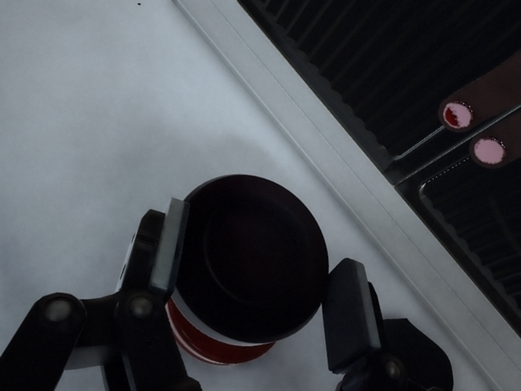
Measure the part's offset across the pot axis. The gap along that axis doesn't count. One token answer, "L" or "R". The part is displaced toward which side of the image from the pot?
L
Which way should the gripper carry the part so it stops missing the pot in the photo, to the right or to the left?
It should carry it to the right.
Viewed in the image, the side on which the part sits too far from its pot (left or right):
Left
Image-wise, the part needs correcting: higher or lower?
Lower
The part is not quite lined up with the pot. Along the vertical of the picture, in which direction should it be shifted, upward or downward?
Downward
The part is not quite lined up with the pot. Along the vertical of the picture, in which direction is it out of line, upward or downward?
Upward
